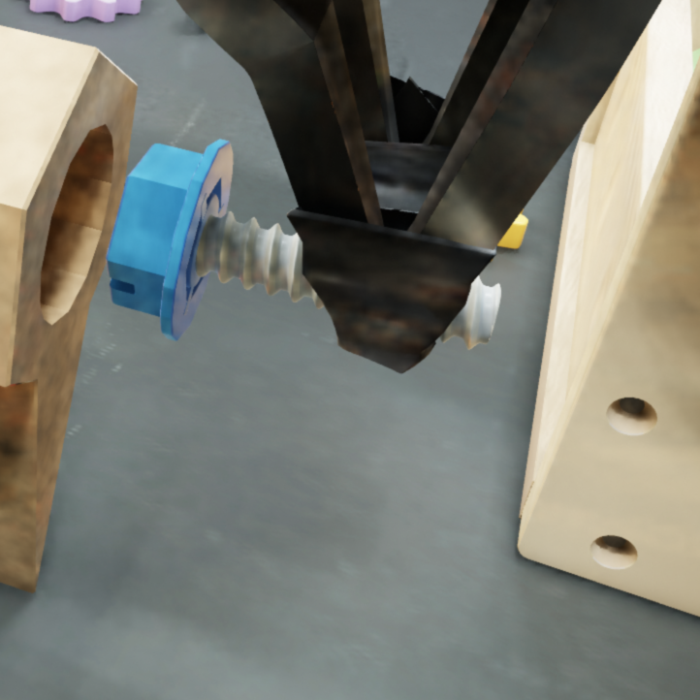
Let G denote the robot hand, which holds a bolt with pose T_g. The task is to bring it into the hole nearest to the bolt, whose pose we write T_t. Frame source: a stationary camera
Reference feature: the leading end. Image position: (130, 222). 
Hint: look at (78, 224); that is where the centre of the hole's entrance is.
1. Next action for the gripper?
Shift the bolt 2.6 mm down in the image and 1.5 mm away from the camera. Then slide it straight in.
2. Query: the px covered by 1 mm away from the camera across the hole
1.5
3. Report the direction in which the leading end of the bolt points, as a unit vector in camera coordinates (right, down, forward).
[-0.94, -0.24, 0.26]
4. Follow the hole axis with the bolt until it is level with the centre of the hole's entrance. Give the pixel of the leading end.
(80, 209)
